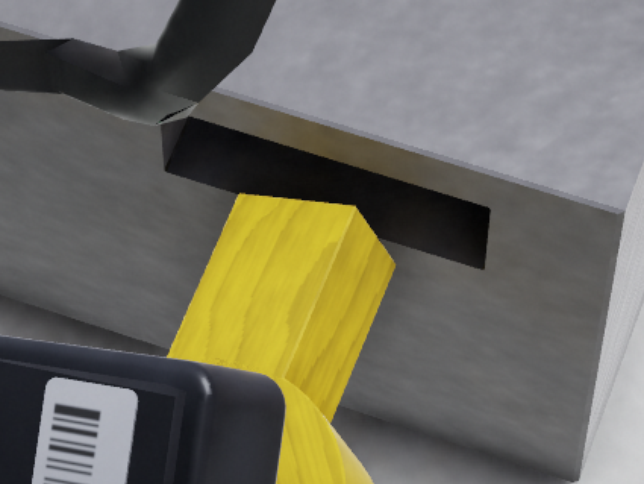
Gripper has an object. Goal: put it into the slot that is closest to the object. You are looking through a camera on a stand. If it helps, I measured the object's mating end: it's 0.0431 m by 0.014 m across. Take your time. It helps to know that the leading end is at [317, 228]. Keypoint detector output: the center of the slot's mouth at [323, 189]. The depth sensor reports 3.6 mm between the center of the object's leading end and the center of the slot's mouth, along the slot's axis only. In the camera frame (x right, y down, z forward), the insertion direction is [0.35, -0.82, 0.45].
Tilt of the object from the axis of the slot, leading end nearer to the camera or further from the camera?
nearer

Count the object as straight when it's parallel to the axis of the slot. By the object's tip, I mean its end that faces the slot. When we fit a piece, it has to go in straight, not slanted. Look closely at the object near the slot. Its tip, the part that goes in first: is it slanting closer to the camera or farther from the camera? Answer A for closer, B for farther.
A

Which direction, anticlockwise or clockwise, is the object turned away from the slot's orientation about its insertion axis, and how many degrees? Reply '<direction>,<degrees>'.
anticlockwise,24

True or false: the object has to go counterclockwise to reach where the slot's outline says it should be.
False.

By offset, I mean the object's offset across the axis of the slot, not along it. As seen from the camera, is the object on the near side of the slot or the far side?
far

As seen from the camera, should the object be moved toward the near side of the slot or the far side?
near
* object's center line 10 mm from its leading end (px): [290, 292]
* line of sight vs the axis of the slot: 60 degrees
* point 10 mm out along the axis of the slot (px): [296, 251]
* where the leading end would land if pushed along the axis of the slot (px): [327, 206]
